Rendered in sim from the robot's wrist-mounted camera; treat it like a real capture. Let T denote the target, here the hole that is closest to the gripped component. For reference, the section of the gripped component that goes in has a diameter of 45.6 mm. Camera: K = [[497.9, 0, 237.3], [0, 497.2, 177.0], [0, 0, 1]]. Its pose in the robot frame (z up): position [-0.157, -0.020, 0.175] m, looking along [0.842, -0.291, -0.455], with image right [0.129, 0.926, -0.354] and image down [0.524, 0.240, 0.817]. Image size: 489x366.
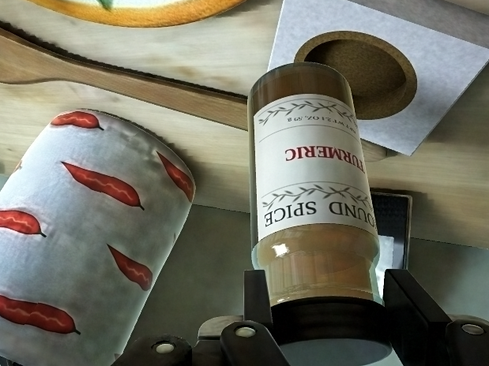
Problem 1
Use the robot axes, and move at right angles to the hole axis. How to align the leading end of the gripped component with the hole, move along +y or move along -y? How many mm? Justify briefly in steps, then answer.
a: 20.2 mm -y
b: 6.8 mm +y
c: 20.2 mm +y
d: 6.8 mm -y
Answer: Move right ≈ 20.0 mm, along [0.22, 0.98, 0.00]
Move to the far side ≈ -2.9 mm, along [0.98, -0.22, 0.00]
y: 20.0 × 0.98 + -2.9 × -0.22 = 20.2 mm
=> c
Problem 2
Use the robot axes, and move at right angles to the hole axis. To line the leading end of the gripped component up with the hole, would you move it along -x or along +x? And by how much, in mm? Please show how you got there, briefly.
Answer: Move right ≈ 20.0 mm, along [0.22, 0.98, 0.00]
Move to the far side ≈ -2.9 mm, along [0.98, -0.22, 0.00]
x: 20.0 × 0.22 + -2.9 × 0.98 = 1.6 mm
=> 1.6 mm +x
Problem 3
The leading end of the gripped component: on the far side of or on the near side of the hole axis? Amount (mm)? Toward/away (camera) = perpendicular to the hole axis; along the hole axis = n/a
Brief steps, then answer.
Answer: Leading end at [298, 96], hole at [352, 79]
Gap along the axis ≈ 17.2 mm
Pushed straight in, it lands at [309, 69]
Its miss has a component of 4.3 px to the far side
Scale that way ≈ 1.5 px/mm
Offset = 4.3 / 1.5 = 2.9 mm
=> 2.9 mm to the far side
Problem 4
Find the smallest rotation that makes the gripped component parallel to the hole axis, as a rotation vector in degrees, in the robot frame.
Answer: [22, 2, 0]
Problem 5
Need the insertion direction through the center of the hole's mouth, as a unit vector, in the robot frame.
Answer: [0.00, 0.00, -1.00]
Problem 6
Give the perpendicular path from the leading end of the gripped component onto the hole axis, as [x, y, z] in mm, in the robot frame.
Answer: [1.5, 20.1, 0.0]
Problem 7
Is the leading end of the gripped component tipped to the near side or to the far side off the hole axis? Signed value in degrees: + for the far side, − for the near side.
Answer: 7
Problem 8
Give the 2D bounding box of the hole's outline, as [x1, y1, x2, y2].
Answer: [302, 39, 406, 113]
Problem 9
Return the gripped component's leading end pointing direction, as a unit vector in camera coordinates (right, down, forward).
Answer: [-0.01, -0.83, 0.55]
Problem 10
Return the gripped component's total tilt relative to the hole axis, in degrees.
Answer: 22
